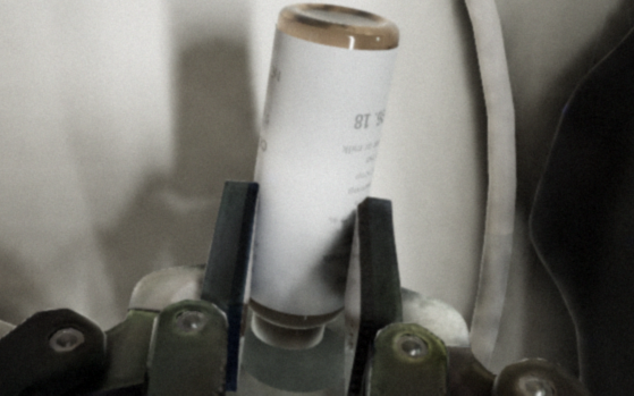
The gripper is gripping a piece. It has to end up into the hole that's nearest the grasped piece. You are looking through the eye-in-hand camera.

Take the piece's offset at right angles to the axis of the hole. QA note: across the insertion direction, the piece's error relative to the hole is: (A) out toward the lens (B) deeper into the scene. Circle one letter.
B
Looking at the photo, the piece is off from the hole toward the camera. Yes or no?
No
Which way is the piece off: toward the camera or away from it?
Away from the camera, 5.5 mm.
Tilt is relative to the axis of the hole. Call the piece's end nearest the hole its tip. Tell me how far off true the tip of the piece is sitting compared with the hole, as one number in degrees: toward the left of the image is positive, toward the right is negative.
2°
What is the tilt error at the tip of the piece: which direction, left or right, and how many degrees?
Left, 2°
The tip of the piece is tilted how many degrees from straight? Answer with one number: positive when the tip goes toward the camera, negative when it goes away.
+5°
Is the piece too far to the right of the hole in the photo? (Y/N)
N
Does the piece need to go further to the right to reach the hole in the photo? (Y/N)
Y
